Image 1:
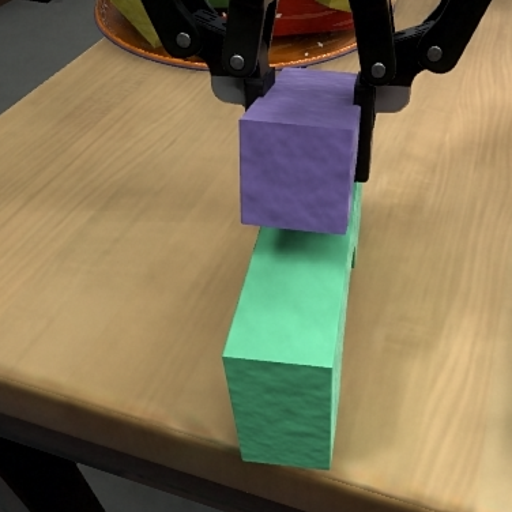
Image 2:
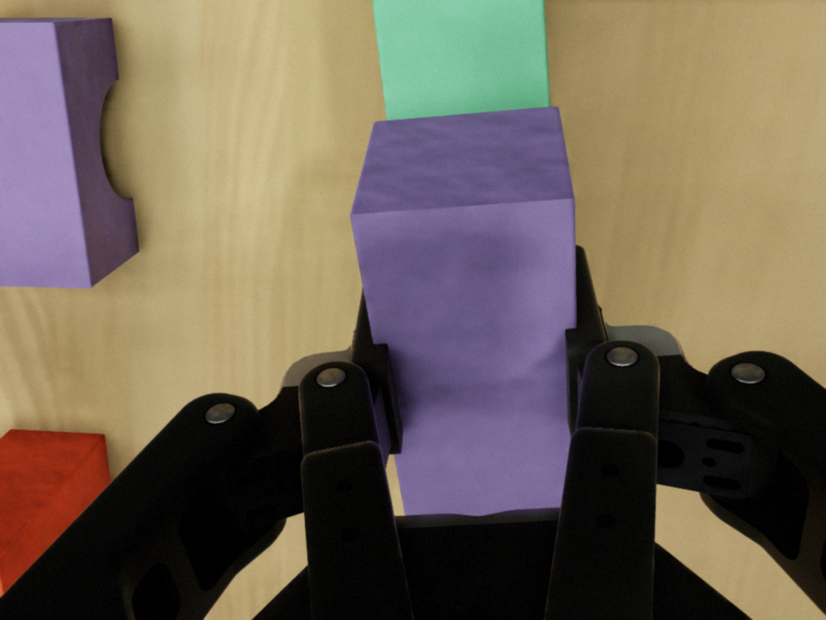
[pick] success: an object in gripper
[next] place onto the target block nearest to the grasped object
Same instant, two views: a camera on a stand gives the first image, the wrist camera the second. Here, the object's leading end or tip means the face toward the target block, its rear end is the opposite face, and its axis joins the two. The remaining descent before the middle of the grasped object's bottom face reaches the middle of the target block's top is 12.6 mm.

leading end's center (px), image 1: (309, 186)
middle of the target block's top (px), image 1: (309, 210)
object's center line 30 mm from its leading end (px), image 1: (312, 113)
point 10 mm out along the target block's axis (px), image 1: (309, 191)
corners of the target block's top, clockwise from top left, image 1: (294, 110), (367, 115), (333, 368), (219, 356)
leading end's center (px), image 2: (478, 271)
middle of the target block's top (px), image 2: (480, 254)
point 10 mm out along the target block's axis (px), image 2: (479, 267)
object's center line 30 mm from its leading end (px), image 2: (477, 356)
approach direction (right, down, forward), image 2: [0.09, -0.35, 0.93]
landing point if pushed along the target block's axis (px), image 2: (479, 255)
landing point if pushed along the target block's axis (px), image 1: (309, 209)
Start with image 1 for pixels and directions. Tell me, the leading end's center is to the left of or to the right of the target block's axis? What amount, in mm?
right, 0.1 mm
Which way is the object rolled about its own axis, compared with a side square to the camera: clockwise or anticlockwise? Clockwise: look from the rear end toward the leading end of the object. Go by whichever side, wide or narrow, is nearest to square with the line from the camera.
clockwise
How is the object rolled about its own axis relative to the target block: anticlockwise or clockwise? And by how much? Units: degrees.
clockwise, 1°
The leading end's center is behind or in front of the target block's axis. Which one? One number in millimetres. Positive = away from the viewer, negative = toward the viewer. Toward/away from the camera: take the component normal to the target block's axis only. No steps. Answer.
0.1
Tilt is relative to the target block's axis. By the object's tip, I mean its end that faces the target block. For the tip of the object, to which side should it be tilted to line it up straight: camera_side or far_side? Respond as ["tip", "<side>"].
["tip", "far_side"]
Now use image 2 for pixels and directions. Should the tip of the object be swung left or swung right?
It should be swung right.
